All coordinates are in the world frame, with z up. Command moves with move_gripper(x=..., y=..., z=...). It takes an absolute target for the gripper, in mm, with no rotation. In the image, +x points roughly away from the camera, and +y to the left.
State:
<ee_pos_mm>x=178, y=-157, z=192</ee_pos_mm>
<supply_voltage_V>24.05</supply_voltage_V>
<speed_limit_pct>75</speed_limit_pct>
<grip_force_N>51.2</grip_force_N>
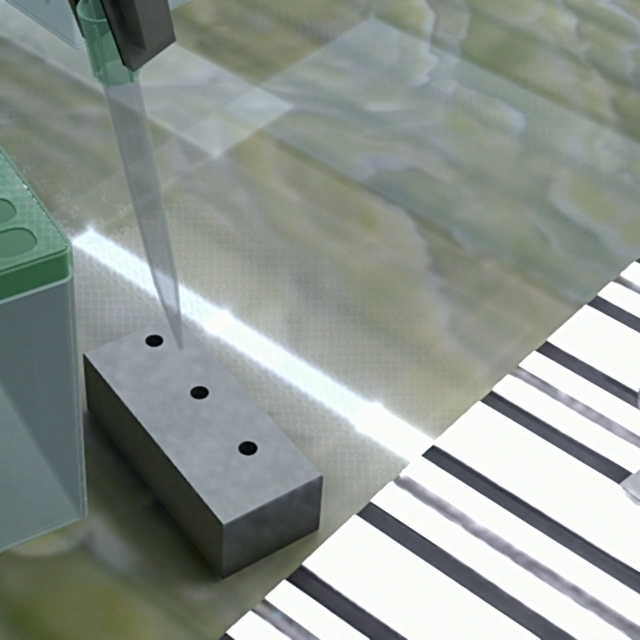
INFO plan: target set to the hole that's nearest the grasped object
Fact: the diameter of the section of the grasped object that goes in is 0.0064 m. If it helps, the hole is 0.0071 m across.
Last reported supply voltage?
24.05 V

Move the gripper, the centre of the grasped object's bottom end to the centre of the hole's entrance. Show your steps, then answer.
Now at x=178, y=-157, z=192
Move by x=3, y=-7, z=-26
x: 178 + 3 = 181
y: -157 - 7 = -164
z: 192 - 26 = 166
Answer: move_gripper(x=181, y=-164, z=166)
